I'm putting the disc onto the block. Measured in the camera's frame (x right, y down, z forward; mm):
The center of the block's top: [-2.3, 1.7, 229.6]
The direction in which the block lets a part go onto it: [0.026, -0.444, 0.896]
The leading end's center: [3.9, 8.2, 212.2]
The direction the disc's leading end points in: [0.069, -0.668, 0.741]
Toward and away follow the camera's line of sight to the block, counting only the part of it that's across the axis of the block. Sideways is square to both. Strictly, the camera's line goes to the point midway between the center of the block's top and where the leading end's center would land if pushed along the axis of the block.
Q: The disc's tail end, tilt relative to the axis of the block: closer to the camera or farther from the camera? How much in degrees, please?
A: Farther, 16°

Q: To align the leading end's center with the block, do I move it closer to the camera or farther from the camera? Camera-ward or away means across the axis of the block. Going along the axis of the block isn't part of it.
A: Farther

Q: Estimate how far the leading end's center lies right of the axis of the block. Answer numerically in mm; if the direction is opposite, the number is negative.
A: +6.5
